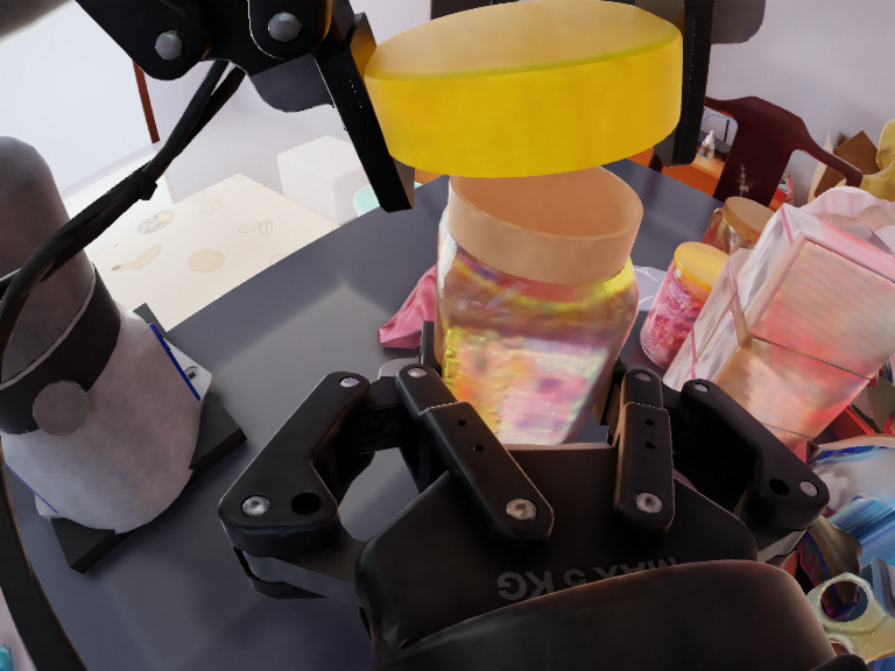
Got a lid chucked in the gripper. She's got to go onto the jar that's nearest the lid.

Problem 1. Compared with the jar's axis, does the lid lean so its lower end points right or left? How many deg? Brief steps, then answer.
Lower end at (527, 100)
10 mm back along its center line: (520, 53)
If it were straight, that would be at (533, 52)
The difference has a component of 12.8 px left
At about 5.39 px/mm, that's 12.8 / 5.39 = 2.4 mm
Its top leans asin(2.4 / 10) = 14° that way, so its lower end points right
Answer: right, 14°
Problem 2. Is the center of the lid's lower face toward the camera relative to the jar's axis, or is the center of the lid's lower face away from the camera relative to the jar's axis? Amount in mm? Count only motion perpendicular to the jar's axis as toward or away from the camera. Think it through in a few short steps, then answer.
Lower end at (527, 100), jar at (548, 184)
Gap along the axis ≈ 28.9 mm
Pushed straight on, it lands at (511, 222)
Its miss has a component of 43.9 px toward the camera
Scale that way ≈ 1.82 px/mm
Offset = 43.9 / 1.82 = 24.1 mm
Answer: toward, 24.1 mm
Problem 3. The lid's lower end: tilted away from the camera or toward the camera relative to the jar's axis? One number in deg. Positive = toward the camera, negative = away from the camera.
-8
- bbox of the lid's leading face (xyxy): [382, 58, 679, 177]
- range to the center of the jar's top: 12.3 cm
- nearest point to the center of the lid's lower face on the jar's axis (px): (565, 82)
